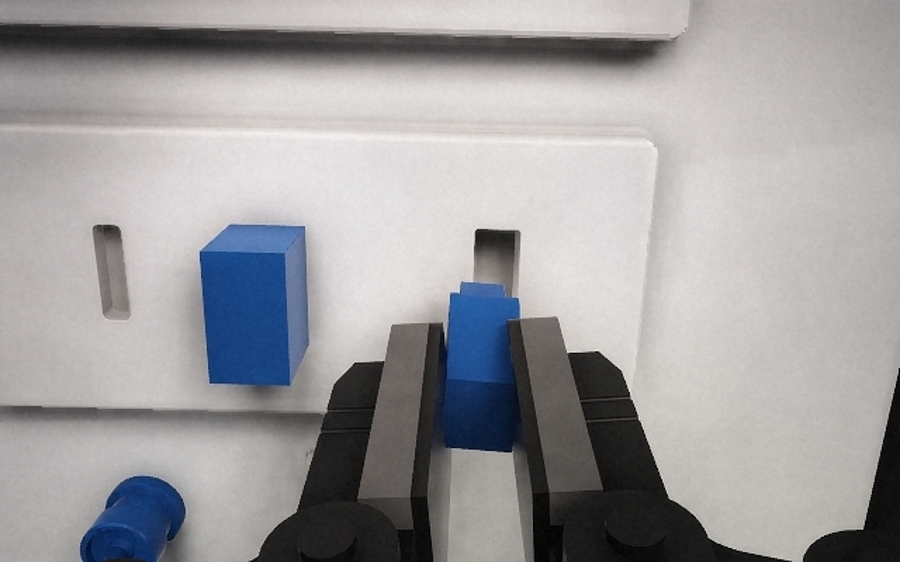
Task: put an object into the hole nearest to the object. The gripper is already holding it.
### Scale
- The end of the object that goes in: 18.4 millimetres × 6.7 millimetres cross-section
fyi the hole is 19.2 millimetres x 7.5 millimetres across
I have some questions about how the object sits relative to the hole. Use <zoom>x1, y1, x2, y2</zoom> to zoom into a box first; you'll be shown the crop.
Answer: <zoom>340, 140, 670, 470</zoom>
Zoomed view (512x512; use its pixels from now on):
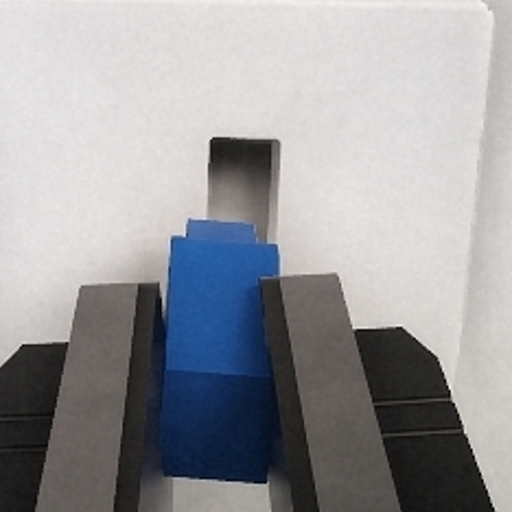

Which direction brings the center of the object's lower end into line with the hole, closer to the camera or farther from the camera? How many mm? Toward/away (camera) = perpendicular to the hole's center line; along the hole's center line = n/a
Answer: 4.9 mm closer

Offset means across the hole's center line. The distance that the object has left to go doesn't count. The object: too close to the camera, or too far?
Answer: Too far

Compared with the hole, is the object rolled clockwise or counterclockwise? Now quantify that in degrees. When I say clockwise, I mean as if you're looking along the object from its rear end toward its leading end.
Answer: 4° clockwise

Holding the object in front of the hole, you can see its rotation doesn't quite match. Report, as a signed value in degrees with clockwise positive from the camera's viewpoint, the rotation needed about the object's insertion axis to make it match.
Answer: -4 degrees

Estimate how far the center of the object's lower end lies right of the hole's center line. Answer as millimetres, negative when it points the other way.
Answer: -3.9

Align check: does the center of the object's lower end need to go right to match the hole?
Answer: yes

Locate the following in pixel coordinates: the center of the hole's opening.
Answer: (242,226)

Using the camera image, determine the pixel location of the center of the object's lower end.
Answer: (212,307)

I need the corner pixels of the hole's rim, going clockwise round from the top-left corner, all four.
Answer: (208,139), (279,140), (274,308), (206,308)

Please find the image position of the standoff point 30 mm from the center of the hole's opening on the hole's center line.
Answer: (258,340)

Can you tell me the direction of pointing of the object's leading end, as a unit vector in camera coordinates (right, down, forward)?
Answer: [0.02, -0.31, 0.95]

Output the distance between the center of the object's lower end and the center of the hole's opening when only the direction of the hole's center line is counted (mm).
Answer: 9.9

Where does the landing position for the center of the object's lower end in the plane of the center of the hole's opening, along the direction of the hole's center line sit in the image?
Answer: (210,272)

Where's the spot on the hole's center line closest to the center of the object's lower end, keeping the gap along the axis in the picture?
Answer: (246,258)

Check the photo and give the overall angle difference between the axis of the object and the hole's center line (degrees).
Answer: 1
